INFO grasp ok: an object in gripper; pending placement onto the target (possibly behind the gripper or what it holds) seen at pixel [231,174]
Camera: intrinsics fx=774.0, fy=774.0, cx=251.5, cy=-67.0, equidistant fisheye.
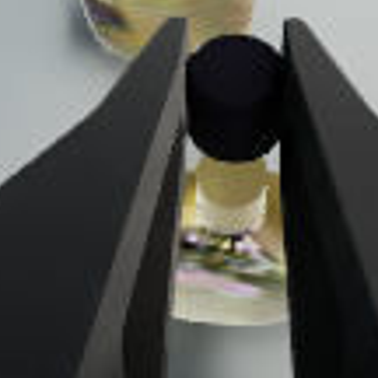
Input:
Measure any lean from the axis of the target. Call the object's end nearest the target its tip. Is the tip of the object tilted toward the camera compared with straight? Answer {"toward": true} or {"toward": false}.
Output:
{"toward": true}
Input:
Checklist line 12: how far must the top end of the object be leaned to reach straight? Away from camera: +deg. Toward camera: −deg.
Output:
-11°
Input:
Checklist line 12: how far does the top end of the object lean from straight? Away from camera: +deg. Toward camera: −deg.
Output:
11°
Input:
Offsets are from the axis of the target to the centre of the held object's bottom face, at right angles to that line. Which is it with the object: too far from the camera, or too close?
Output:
Too far from the camera, 6.2 mm.
